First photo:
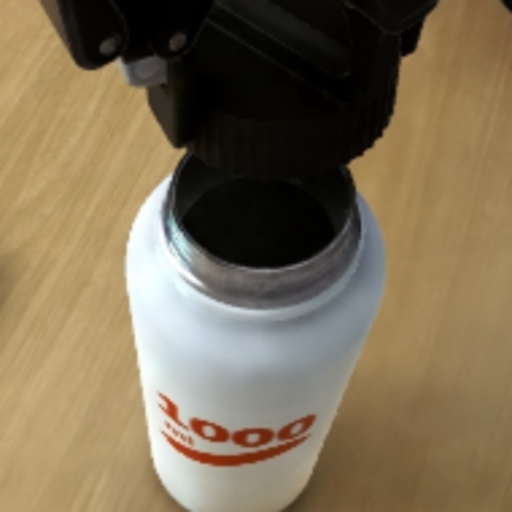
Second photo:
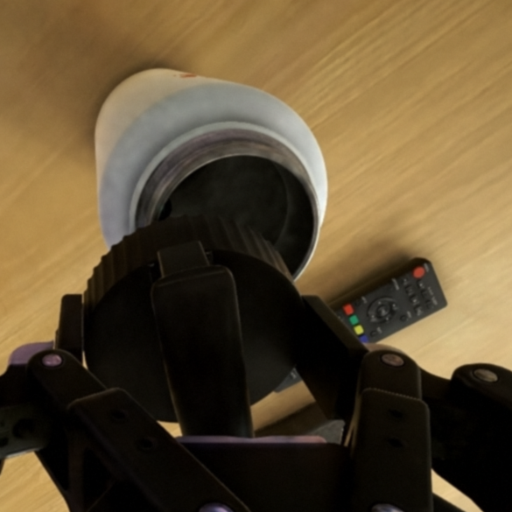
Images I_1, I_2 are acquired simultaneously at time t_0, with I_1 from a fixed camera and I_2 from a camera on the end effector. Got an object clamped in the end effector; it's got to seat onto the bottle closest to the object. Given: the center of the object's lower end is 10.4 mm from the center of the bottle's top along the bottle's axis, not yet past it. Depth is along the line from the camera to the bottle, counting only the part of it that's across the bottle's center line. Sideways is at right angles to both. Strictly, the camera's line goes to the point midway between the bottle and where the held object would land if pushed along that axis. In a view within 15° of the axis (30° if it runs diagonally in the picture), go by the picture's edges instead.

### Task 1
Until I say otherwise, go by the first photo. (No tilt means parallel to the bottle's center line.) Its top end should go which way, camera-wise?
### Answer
Toward the camera.

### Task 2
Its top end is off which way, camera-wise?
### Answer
Away from the camera.

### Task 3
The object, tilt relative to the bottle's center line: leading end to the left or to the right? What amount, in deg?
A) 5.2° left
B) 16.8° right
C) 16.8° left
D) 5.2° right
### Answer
D

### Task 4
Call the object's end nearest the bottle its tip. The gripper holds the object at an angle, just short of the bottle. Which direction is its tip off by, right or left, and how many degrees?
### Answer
Right, 5.2 degrees

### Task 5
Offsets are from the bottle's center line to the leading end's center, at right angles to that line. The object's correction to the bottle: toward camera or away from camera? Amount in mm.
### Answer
Toward camera, 27.1 mm.

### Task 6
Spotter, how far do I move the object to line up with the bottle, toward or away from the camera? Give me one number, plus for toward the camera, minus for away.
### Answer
+27.1 mm
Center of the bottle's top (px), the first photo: (262, 193)
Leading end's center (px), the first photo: (279, 102)
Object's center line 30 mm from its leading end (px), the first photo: (280, 14)
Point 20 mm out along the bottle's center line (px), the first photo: (267, 151)
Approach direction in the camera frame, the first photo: [0.05, 0.40, 0.92]
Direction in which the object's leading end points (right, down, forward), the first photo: [0.12, 0.53, 0.84]
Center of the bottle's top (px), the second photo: (234, 236)
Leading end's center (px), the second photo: (184, 307)
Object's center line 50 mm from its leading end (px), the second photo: (213, 420)
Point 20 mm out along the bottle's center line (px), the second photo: (251, 257)
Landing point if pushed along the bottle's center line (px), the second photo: (179, 294)
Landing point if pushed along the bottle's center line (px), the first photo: (277, 125)

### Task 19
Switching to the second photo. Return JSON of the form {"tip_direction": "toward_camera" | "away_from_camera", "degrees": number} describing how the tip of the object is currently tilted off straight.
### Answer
{"tip_direction": "toward_camera", "degrees": 8.0}
